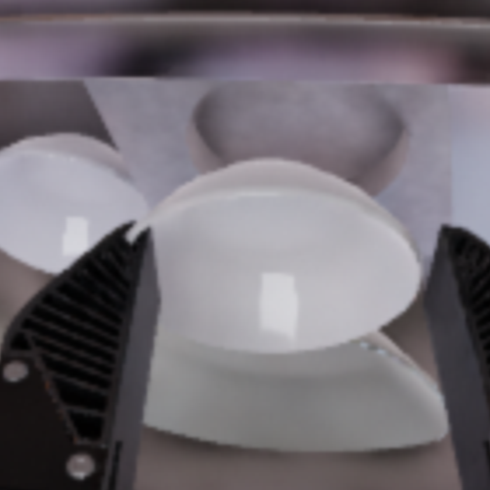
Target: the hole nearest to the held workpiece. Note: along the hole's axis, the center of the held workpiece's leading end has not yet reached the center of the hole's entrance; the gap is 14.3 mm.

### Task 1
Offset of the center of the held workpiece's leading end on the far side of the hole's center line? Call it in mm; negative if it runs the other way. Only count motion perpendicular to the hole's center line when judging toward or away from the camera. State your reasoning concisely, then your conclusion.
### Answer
Leading end at (270,204), hole at (296,148)
Gap along the axis ≈ 14.3 mm
Pushed straight in, it lands at (274,161)
Its miss has a component of 14.7 px away from the camera
Scale that way ≈ 2.54 px/mm
Offset = 14.7 / 2.54 = 5.8 mm
Final answer: +5.8
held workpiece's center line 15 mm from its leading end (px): (270,255)
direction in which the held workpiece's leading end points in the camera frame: [-0.03, -0.76, 0.65]
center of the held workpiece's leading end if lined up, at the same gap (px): (293,192)
